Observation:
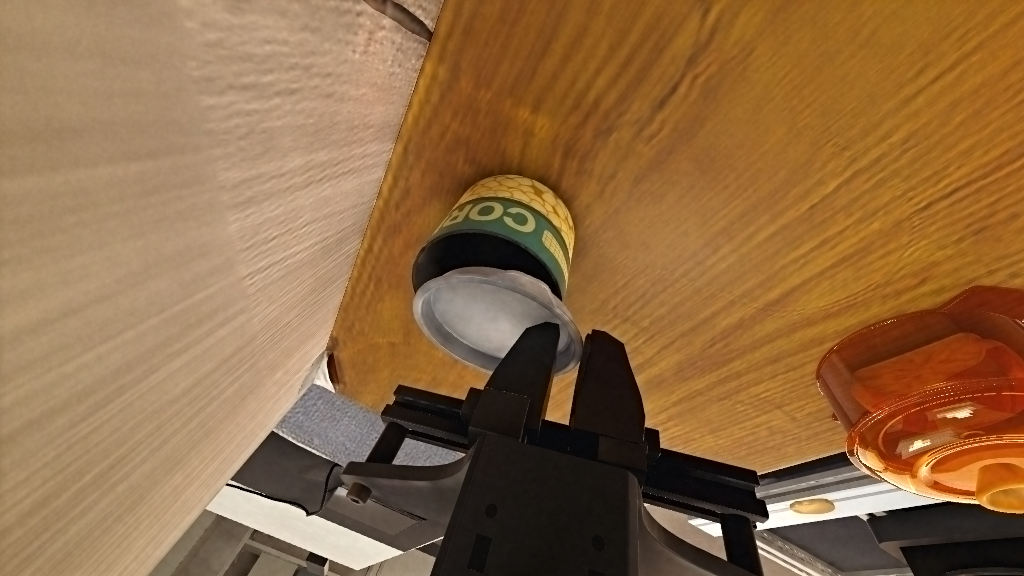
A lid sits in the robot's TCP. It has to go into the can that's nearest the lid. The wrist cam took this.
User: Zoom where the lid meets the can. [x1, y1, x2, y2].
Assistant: [320, 160, 650, 490]
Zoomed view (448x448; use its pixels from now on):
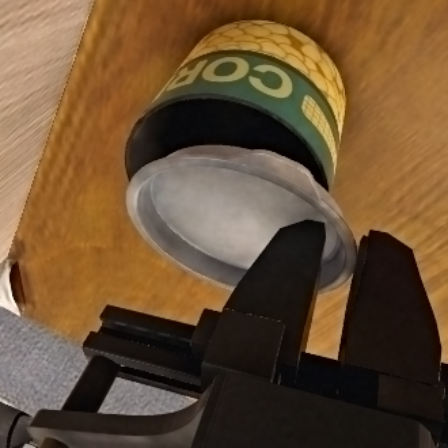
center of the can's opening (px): [224, 187]
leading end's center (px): [245, 216]
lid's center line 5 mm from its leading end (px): [240, 230]
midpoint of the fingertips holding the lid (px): [340, 248]
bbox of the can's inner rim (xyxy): [128, 98, 325, 256]
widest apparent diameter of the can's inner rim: 205 px
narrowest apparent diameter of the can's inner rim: 148 px
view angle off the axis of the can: 44.0°
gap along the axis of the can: 9 mm
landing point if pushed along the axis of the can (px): [252, 196]
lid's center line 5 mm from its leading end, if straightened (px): [241, 228]

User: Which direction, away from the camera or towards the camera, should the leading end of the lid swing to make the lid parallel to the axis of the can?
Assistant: away
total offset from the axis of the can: 9 mm
